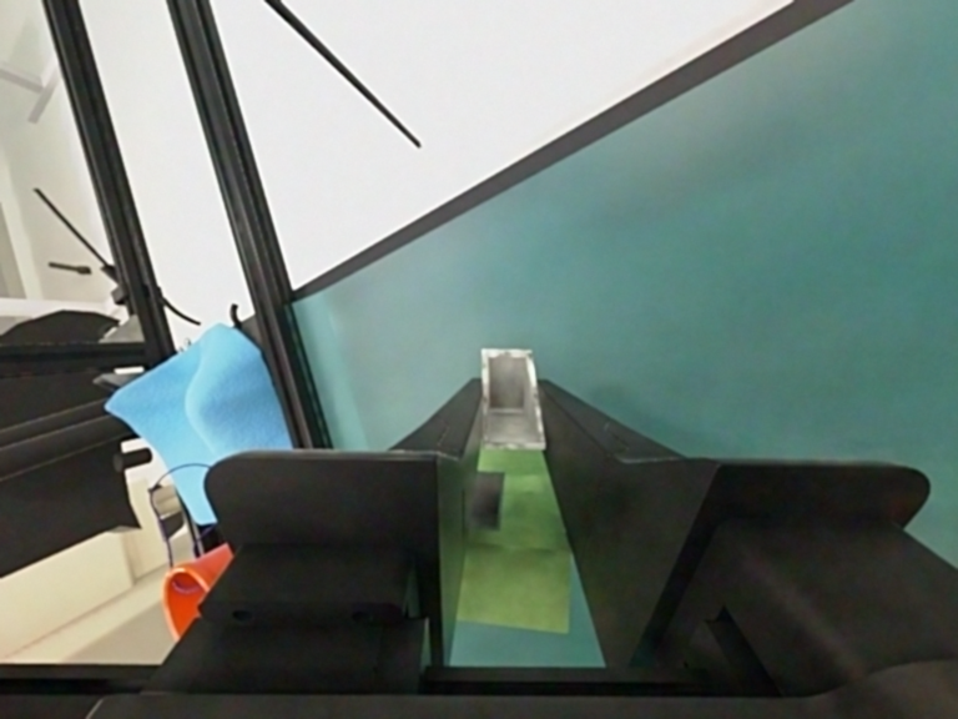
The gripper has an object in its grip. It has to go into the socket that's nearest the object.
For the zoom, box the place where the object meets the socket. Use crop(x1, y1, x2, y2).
crop(320, 300, 610, 590)
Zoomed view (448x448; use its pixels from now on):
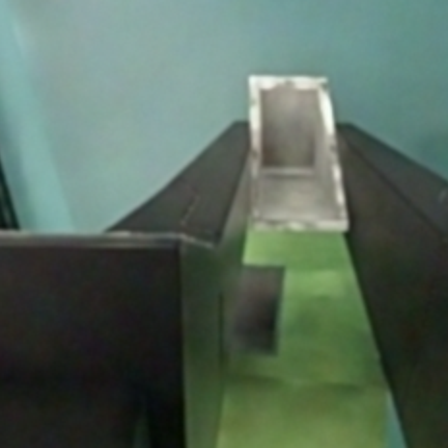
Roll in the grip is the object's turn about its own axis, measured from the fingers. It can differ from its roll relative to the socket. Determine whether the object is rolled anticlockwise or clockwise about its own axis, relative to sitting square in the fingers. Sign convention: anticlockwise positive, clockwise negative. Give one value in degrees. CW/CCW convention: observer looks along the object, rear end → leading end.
0
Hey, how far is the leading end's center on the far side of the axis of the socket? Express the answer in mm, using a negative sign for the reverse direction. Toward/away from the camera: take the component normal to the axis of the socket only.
+5
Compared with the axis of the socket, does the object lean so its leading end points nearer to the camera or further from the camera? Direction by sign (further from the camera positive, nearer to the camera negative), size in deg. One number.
+1
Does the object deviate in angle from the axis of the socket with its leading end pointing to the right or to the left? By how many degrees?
0 degrees
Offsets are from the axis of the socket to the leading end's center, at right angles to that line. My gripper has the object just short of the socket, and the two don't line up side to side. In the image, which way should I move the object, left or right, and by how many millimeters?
Left, 12 mm
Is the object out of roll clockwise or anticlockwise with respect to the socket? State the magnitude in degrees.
8 degrees anticlockwise
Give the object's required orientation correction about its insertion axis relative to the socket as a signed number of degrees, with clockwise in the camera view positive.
8°
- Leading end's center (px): (290, 204)
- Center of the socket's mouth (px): (233, 300)
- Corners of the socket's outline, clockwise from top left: (205, 264), (281, 269), (273, 350), (171, 341)
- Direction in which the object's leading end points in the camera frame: [-0.01, 0.99, 0.13]
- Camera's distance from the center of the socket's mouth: 11.5 cm
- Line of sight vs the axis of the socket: 60 degrees
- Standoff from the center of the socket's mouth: 20 mm
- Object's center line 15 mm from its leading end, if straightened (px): (292, 138)
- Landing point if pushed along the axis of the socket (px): (289, 289)
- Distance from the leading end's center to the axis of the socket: 13 mm
